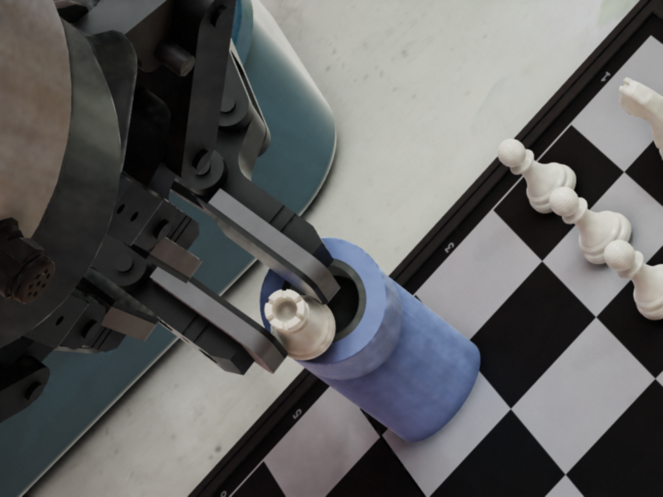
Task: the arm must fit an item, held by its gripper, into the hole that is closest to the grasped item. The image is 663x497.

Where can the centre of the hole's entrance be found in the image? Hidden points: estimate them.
[322, 300]
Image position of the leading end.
[304, 328]
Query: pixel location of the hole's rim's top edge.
[322, 264]
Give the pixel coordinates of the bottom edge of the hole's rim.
[322, 336]
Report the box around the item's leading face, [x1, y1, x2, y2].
[272, 296, 336, 360]
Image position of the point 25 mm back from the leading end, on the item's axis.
[287, 311]
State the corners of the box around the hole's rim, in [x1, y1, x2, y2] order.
[287, 264, 358, 336]
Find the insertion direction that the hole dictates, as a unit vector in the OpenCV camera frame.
[0.17, 0.19, 0.97]
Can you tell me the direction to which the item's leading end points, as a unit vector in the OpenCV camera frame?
[0.16, 0.21, 0.96]
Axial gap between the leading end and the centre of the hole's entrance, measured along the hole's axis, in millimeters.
Unclear when looking along the axis: probably 0 to 33 mm. A side view would settle it.
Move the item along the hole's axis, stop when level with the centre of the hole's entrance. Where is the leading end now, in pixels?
[308, 331]
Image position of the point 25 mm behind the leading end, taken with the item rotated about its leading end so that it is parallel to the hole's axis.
[286, 313]
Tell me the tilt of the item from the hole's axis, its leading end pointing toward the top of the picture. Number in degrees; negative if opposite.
-1
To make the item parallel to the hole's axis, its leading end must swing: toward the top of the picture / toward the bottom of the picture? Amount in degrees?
up, 1°
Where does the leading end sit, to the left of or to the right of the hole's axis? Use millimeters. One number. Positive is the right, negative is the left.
-4.1
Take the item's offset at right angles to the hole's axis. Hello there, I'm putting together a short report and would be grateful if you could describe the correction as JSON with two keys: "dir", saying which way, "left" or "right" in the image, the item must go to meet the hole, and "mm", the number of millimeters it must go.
{"dir": "right", "mm": 4.1}
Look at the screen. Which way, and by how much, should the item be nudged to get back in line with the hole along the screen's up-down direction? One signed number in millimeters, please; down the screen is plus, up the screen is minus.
-8.5 mm
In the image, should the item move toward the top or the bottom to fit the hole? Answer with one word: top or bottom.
top
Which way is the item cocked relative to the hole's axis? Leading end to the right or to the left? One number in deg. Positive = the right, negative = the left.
-1
